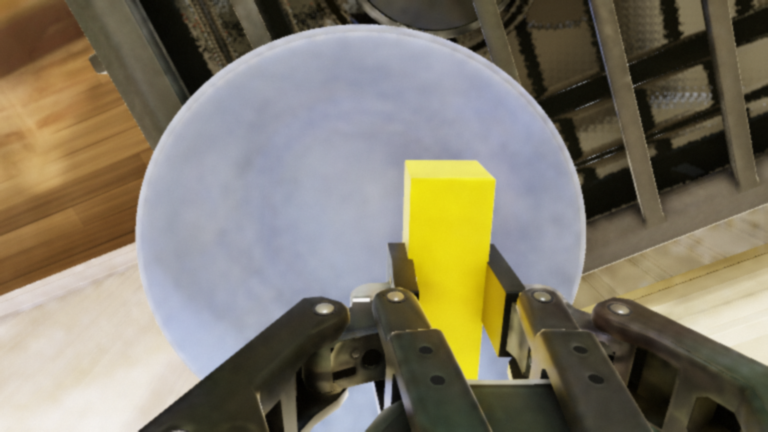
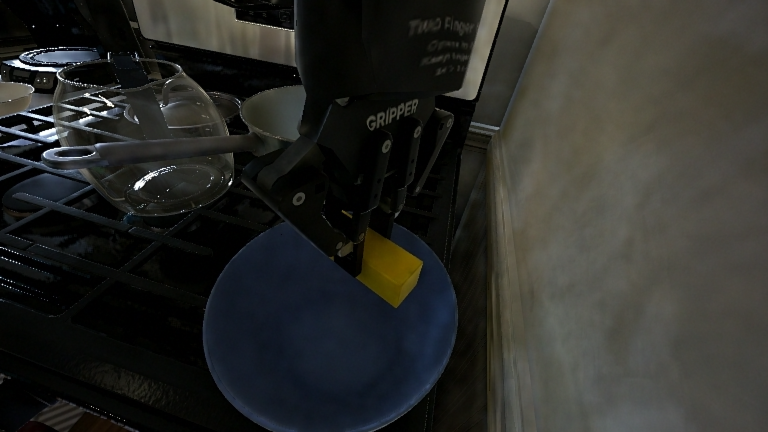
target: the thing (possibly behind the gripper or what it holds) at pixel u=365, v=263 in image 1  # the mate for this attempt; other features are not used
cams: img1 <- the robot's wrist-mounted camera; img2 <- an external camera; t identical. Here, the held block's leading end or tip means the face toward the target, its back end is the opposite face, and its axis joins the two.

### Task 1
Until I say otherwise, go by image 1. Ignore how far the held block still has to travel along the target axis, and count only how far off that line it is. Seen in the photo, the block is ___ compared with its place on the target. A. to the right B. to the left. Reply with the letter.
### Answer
A
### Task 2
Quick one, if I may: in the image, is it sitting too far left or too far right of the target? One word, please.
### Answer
right
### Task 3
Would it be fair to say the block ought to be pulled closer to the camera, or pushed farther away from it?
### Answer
pulled
